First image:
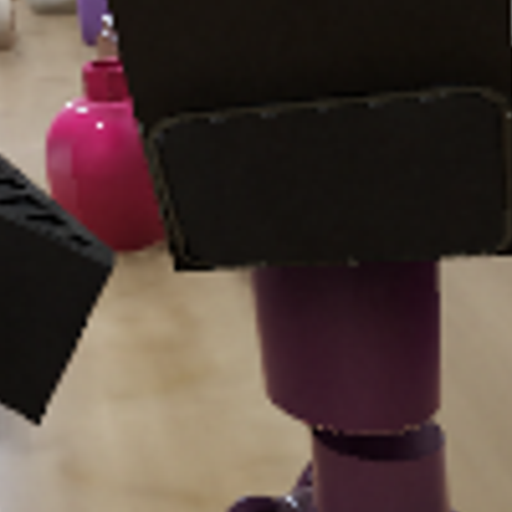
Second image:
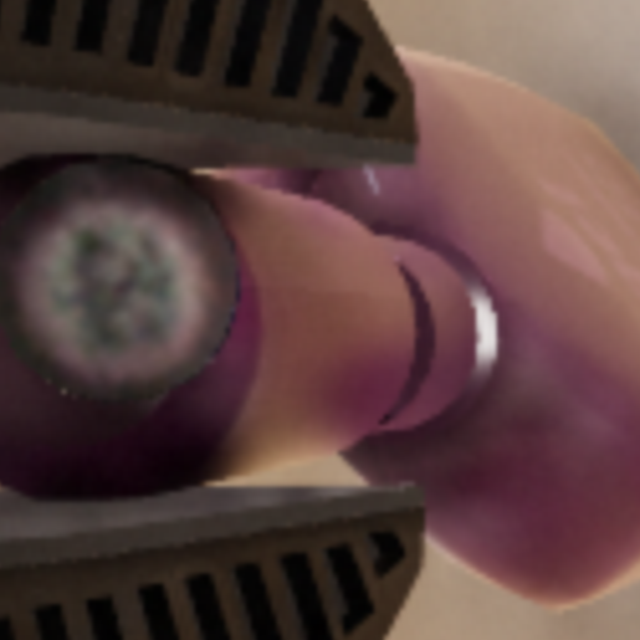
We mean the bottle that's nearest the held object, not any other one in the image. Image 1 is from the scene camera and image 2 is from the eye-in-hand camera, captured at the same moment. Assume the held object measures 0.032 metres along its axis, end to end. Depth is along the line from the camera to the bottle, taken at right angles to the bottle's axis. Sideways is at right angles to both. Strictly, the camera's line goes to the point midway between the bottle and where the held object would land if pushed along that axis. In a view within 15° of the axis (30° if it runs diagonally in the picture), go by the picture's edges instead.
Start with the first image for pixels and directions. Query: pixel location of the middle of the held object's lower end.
(350, 398)
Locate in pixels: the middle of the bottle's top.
(375, 430)
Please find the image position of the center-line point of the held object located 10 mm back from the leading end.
(343, 300)
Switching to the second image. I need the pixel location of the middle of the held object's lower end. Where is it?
(281, 330)
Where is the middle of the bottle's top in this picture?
(332, 336)
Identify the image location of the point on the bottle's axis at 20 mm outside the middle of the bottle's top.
(206, 342)
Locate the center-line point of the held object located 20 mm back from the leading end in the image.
(152, 328)
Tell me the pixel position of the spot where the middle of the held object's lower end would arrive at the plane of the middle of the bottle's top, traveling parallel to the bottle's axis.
(299, 329)
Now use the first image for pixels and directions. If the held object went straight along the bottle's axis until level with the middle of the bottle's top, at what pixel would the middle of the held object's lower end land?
(352, 426)
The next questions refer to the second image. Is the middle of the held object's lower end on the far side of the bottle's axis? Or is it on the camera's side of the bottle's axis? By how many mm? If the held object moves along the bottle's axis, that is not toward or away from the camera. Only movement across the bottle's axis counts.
2 mm to the far side
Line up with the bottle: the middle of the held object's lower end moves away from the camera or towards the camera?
Towards
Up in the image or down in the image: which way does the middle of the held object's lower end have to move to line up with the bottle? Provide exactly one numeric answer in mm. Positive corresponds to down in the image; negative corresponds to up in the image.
0
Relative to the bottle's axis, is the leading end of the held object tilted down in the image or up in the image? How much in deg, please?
1° down
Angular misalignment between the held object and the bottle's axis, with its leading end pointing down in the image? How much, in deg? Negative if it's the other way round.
1
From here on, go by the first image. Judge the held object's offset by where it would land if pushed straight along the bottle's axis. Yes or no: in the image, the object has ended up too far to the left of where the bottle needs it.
Yes
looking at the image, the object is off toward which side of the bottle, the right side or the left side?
the left side
